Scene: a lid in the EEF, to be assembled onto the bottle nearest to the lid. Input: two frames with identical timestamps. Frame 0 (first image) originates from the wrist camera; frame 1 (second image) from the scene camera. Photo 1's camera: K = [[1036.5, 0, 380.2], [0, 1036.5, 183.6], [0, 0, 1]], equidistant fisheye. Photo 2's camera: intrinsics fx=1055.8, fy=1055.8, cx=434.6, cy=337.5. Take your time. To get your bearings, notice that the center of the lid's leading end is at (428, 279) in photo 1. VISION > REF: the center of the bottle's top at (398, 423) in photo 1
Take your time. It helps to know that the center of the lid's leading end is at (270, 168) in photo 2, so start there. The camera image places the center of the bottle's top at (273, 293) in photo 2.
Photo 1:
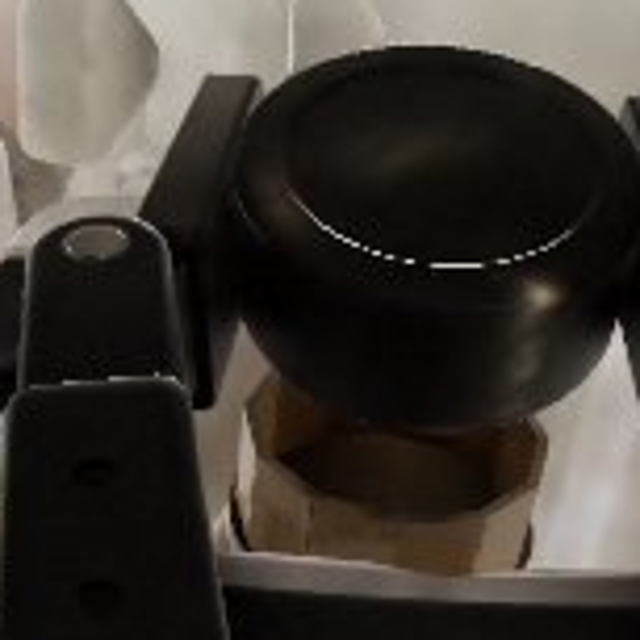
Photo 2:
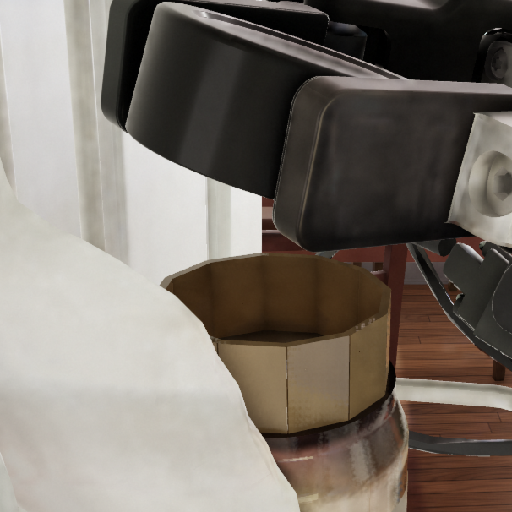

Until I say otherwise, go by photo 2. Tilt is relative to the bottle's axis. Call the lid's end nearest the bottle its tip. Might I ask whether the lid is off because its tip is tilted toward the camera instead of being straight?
Yes
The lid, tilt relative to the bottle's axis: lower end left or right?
left
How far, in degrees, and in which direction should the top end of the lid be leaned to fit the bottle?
17° to the left
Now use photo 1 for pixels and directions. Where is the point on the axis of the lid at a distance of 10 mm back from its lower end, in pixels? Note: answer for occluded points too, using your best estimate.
(434, 214)
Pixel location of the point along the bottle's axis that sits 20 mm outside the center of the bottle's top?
(423, 283)
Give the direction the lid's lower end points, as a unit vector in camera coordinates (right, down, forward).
[-0.03, 0.77, 0.63]
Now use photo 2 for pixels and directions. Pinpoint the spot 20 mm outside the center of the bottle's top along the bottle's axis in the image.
(272, 173)
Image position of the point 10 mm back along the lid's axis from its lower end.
(289, 105)
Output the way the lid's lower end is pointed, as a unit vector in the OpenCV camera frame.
[-0.32, 0.91, 0.28]
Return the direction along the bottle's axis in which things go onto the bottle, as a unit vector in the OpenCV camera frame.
[-0.05, 0.91, 0.42]
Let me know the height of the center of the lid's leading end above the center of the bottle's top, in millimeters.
20.6
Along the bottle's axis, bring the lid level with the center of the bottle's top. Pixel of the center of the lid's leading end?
(271, 292)
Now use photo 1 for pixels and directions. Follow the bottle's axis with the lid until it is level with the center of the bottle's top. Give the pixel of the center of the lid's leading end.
(402, 424)
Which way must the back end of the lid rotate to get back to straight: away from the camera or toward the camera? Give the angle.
Away from the camera, 17°
